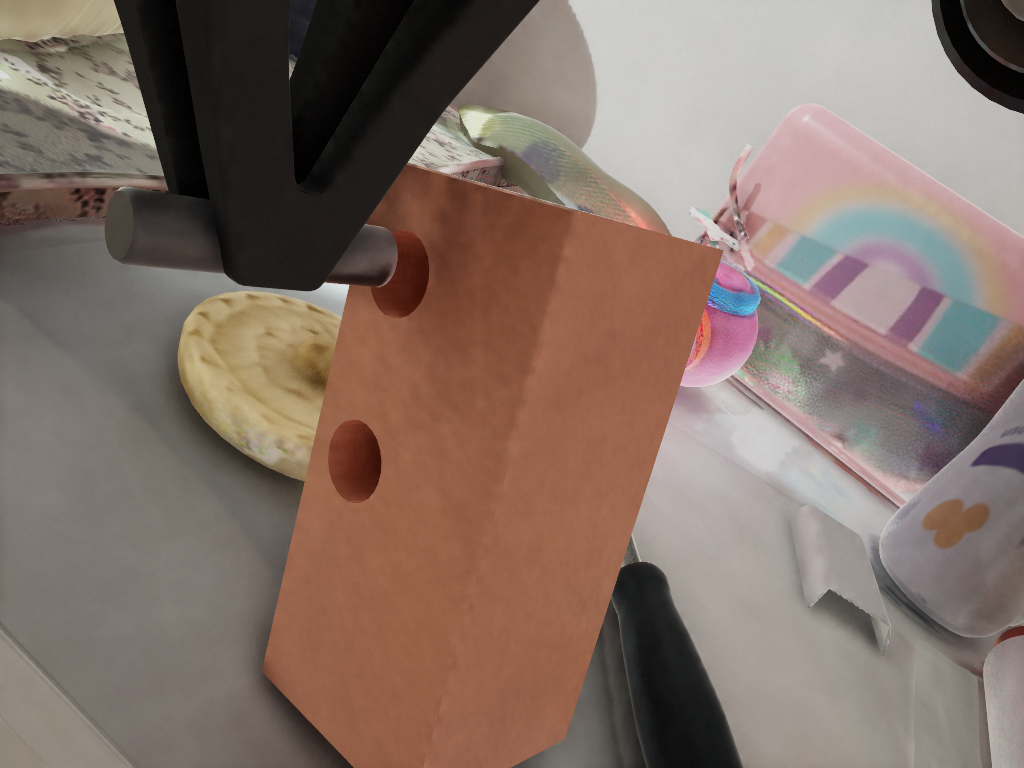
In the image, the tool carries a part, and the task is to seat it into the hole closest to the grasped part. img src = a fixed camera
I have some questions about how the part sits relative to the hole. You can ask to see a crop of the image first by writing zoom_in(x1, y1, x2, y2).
zoom_in(270, 150, 500, 380)
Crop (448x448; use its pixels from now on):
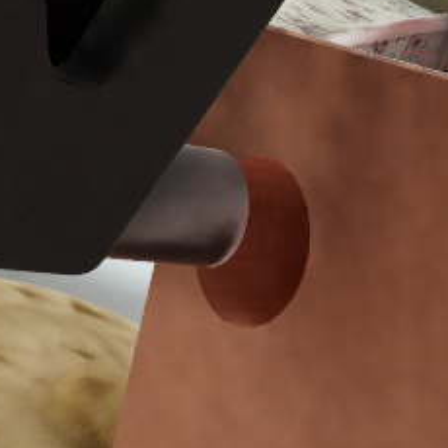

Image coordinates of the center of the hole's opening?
(250, 242)

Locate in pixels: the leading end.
(224, 210)

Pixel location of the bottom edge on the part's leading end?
(218, 268)

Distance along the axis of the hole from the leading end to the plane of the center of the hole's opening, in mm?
4 mm

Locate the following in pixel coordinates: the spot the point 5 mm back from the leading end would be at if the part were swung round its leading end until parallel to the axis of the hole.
(179, 203)

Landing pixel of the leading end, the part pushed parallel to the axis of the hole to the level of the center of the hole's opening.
(254, 215)

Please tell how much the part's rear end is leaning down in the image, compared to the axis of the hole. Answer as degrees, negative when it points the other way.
1

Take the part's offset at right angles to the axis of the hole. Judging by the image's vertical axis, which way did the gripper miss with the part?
Up

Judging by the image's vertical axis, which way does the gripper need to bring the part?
Down
